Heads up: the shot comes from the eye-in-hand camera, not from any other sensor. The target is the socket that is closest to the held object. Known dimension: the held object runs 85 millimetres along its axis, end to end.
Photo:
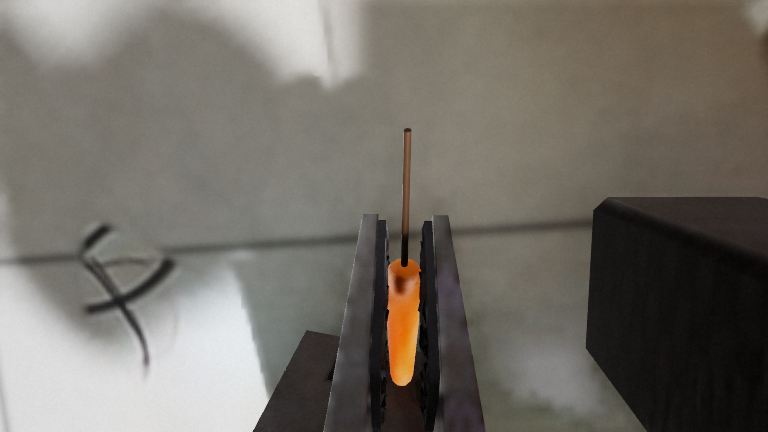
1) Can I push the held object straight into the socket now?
Not yet. Swing the held object's back end 4 deg to the left, pivoting on its leading end. Move the held object 9 mm to the right and 3 mm toward the viewer. Then guide it straight in.
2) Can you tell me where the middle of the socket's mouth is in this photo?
[432, 390]
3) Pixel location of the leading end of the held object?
[401, 379]
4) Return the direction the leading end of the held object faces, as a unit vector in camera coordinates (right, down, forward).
[0.00, 0.82, 0.57]
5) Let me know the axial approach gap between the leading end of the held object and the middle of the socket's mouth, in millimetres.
3
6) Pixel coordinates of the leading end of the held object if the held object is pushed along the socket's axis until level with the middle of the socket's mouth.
[402, 384]
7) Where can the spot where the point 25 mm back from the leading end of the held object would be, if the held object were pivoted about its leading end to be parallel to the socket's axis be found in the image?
[396, 325]
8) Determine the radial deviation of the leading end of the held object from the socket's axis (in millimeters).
10
